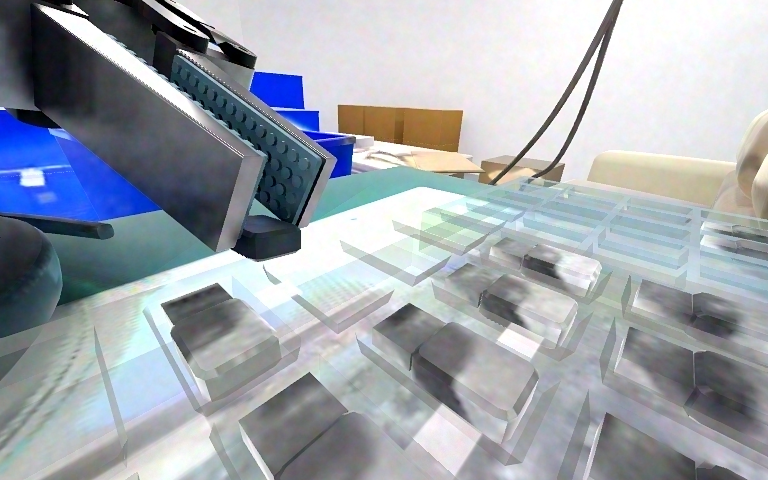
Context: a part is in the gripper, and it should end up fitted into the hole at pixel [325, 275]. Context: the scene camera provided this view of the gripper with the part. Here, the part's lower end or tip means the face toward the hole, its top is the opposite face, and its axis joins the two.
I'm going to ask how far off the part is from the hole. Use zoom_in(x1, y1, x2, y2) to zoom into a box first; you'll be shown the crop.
zoom_in(20, 90, 410, 480)
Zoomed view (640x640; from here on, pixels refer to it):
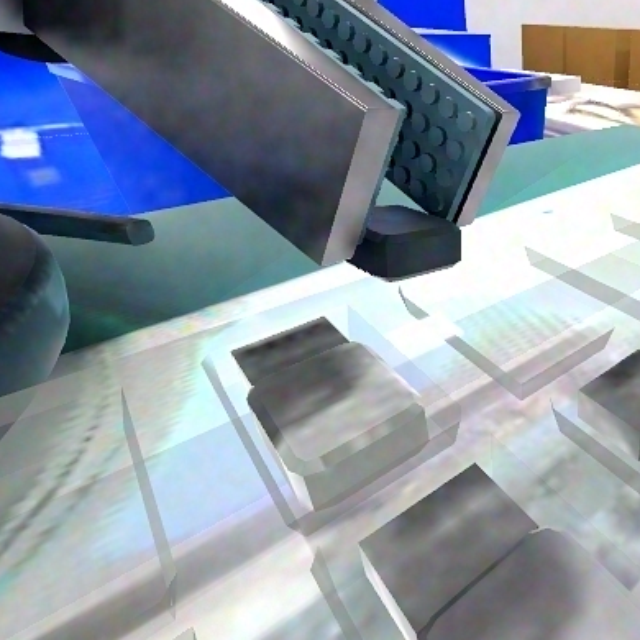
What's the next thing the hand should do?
Tilt the part's top 5° left and 7° closer to the camera, pivoting on its lower end. Roll it 5° clockwise, as seen from its top. Shift the part 18.4 mm right and 13.3 mm closer to the camera. Then push it straight in.
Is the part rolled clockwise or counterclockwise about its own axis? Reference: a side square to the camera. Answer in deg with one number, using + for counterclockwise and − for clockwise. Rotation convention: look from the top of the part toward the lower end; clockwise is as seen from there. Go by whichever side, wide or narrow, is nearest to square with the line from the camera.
29
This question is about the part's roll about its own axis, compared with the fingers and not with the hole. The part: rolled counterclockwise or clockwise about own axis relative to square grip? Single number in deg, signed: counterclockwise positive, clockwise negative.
-11
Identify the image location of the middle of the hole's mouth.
(500, 304)
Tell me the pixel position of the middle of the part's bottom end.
(378, 253)
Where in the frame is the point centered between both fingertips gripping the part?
(414, 167)
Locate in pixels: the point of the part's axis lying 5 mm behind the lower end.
(377, 224)
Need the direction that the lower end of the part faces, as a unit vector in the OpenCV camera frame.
[-0.08, 0.96, 0.28]
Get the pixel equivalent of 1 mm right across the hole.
6.2
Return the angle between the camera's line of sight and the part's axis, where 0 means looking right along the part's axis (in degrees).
72°
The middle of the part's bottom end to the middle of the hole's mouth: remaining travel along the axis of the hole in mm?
5.4 mm
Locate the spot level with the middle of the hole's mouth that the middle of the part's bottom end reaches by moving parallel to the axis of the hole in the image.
(383, 281)
